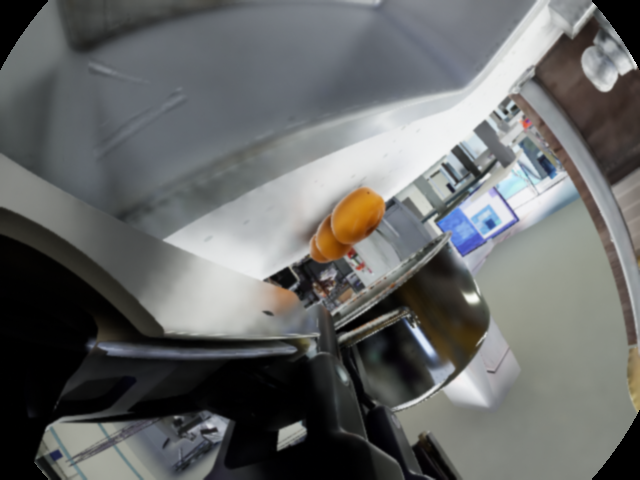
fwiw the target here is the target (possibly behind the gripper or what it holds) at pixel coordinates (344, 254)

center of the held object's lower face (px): (368, 290)
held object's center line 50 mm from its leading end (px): (409, 348)
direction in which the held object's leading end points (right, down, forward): [-0.57, -0.80, 0.22]
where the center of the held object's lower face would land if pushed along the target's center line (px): (342, 256)
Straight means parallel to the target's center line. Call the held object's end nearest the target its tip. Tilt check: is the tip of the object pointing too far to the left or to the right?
right
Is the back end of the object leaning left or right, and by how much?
Left, 1.8°
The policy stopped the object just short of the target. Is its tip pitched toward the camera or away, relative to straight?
Its tip is pitched away from the camera.
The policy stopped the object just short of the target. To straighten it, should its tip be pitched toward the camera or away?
Its tip should be pitched toward the camera.
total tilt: 4.2°
